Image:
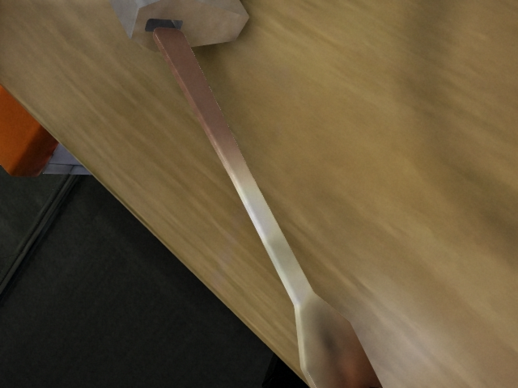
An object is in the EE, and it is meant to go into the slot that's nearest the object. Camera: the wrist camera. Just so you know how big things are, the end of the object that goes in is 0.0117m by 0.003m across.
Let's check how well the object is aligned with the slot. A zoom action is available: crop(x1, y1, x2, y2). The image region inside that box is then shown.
crop(90, 0, 250, 160)
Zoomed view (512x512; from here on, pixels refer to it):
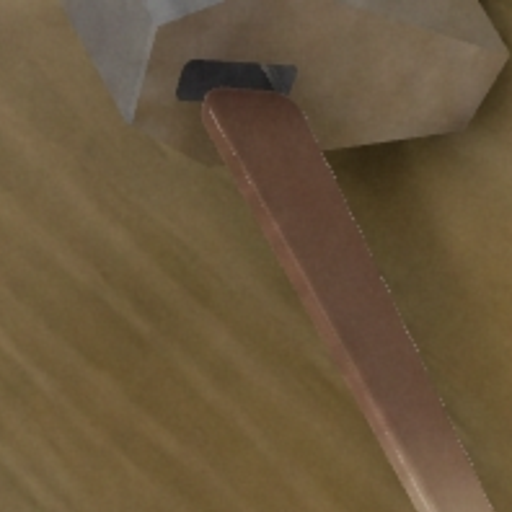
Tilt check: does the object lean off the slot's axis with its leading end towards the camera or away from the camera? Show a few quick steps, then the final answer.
If it were straight, the object would be seen about 52° from end-on
It's seen about 51° from end-on
Its rear end leans 52 - 51 = 1° towards the camera, so its leading end points away from the camera
Answer: away
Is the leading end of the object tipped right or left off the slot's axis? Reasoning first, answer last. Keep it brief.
Leading end at (243, 96)
30 mm back along its center line: (360, 324)
If it were straight, that would be at (372, 321)
The difference has a component of 11.2 px left
At about 9.27 px/mm, that's 11.2 / 9.27 = 1.2 mm
Its rear end leans asin(1.2 / 30) = 2° that way, so its leading end points right
Answer: right
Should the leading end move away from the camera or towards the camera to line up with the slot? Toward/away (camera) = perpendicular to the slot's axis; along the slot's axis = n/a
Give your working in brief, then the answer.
Leading end at (243, 96), slot at (238, 82)
Gap along the axis ≈ 2.9 mm
Pushed straight in, it lands at (231, 75)
Its miss has a component of 10.0 px towards the camera
Scale that way ≈ 6.61 px/mm
Offset = 10.0 / 6.61 = 1.5 mm
Answer: away
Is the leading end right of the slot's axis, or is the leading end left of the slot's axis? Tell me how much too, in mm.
left, 0.2 mm
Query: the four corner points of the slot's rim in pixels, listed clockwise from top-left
(185, 58), (300, 65), (284, 104), (172, 100)
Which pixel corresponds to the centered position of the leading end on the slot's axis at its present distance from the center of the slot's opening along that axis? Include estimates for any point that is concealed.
(250, 103)
